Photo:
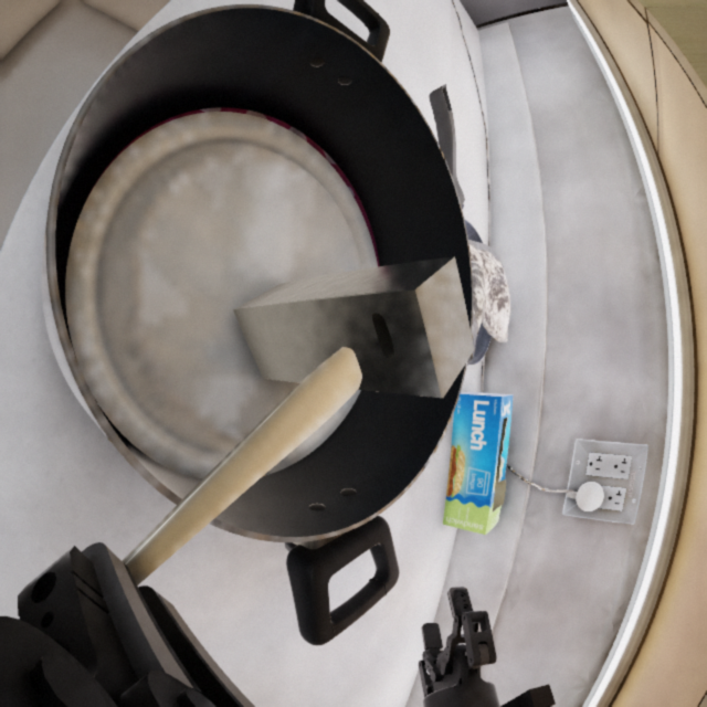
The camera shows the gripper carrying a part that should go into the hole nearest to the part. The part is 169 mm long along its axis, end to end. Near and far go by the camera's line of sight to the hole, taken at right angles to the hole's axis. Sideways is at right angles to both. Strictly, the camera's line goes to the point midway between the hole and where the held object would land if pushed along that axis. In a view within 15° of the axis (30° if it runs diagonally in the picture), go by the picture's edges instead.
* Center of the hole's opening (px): (383, 336)
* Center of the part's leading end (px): (356, 363)
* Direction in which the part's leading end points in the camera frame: [0.55, -0.50, 0.66]
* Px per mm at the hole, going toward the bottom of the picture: 2.8
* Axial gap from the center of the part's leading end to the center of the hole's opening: 2.31 cm
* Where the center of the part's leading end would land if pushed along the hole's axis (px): (393, 329)
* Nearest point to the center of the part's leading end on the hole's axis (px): (346, 370)

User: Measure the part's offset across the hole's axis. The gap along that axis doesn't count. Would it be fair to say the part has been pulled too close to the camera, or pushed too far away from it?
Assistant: pulled

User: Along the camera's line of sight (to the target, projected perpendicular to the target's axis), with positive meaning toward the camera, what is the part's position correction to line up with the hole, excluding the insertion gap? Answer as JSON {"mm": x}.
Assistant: {"mm": -5.7}

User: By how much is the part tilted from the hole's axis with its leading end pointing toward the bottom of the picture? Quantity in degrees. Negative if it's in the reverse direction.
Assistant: -1

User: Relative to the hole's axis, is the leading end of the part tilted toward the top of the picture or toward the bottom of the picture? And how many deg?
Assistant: 1° up

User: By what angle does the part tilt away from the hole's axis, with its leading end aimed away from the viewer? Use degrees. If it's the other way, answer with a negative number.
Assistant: 0

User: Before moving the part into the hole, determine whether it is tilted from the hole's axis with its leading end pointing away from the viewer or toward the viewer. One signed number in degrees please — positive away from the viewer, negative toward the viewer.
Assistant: 0
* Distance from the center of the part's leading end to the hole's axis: 0.57 cm
